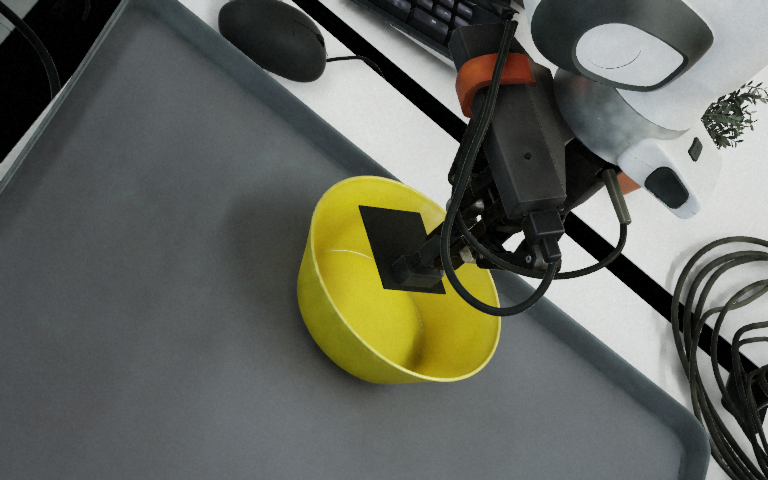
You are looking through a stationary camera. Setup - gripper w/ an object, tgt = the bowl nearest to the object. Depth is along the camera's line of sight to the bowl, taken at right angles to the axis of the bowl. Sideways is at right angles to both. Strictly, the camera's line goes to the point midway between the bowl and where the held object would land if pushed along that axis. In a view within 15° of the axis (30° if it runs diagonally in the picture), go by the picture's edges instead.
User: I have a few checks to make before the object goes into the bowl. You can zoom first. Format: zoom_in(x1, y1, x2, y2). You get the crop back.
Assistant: zoom_in(190, 0, 640, 450)
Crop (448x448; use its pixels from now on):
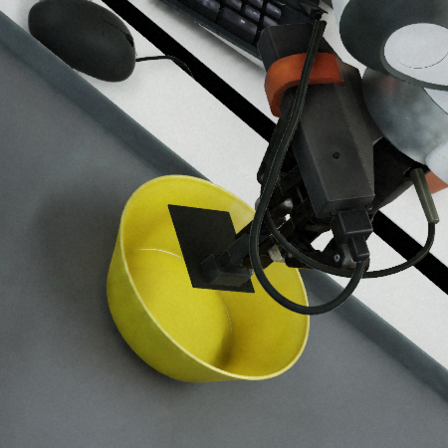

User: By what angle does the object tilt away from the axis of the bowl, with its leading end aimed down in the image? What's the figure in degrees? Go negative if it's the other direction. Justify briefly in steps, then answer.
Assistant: Leading end at (210, 249)
50 mm back along its center line: (251, 215)
If it were straight, that would be at (250, 215)
The difference has a component of 0.7 px down in the image
At about 1.36 px/mm, that's 0.7 / 1.36 = 0.5 mm
Its tail end leans asin(0.5 / 50) = 1° that way, so its leading end points up in the image
Answer: -1

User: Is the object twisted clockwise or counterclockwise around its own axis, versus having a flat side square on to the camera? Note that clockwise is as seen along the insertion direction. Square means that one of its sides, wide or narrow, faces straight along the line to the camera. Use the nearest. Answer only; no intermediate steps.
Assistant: clockwise

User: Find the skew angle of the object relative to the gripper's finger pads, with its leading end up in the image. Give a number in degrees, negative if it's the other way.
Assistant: 0
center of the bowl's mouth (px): (217, 274)
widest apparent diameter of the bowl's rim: 227 px
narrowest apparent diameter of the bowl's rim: 145 px
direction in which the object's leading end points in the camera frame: [-0.59, 0.50, 0.63]

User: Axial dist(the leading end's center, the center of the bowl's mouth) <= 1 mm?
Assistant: no
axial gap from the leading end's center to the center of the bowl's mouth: 9.1 mm
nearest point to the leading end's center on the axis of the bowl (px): (224, 268)
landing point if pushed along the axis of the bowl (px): (203, 255)
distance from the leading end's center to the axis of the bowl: 17.6 mm
